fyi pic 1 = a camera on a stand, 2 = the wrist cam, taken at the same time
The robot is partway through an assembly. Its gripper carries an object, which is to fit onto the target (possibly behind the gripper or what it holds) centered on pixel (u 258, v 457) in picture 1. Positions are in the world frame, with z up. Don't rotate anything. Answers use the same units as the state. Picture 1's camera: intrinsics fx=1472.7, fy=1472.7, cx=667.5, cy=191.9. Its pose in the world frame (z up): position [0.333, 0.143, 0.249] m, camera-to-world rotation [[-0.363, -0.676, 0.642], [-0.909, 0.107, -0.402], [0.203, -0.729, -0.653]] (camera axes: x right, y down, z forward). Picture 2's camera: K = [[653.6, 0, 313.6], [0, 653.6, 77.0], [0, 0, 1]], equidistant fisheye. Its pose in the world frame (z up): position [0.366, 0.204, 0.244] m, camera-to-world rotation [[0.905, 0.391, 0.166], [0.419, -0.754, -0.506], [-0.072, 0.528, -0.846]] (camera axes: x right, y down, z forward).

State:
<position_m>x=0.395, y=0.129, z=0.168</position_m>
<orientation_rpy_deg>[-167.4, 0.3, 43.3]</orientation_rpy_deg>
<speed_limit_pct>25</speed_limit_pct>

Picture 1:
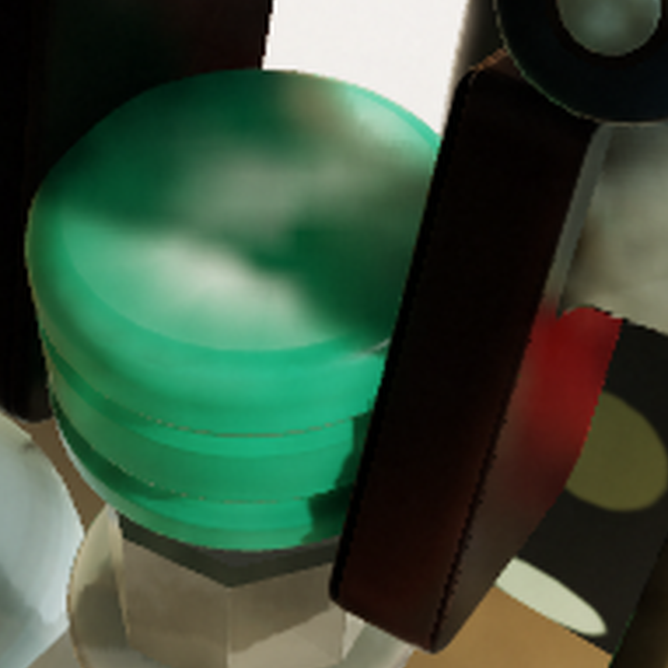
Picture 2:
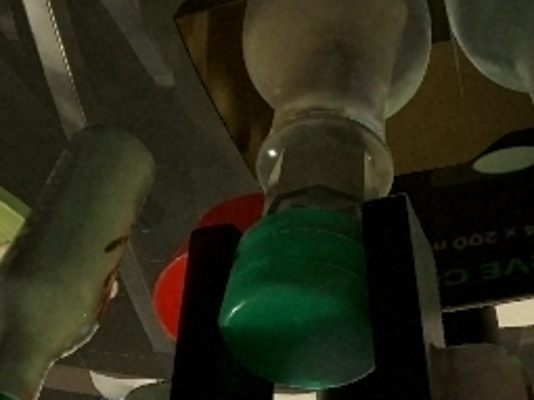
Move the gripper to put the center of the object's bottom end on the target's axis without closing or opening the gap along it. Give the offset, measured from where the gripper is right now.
x=0.000, y=0.000, z=0.000

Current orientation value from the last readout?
[-167.4, 0.3, 43.3]
